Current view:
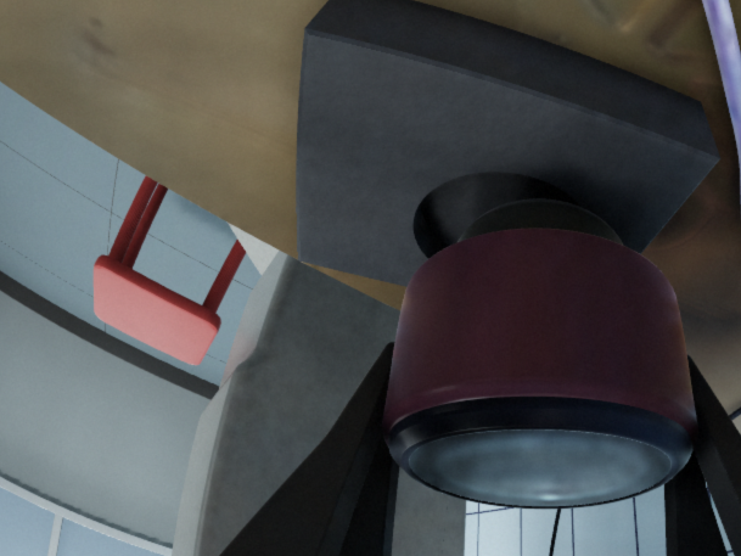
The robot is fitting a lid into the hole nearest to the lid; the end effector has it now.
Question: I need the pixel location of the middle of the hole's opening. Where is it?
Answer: (502, 238)

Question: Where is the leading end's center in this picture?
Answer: (540, 256)

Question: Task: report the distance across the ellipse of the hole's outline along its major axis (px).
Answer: 179 px

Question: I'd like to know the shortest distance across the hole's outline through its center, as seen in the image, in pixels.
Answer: 116 px

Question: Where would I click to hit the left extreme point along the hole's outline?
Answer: (413, 233)

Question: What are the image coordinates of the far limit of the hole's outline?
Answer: (501, 289)

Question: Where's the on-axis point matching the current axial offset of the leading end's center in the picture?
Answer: (501, 242)

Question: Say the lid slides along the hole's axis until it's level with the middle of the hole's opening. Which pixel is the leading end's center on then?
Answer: (540, 251)

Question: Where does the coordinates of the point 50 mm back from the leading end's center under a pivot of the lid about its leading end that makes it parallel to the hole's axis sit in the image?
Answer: (537, 422)

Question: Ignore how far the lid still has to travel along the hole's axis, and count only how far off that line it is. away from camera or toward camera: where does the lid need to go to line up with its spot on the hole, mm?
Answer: toward camera, 4.9 mm

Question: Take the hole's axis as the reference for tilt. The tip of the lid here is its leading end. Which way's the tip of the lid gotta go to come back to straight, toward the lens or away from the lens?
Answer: Toward

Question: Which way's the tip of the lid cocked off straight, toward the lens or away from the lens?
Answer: Away
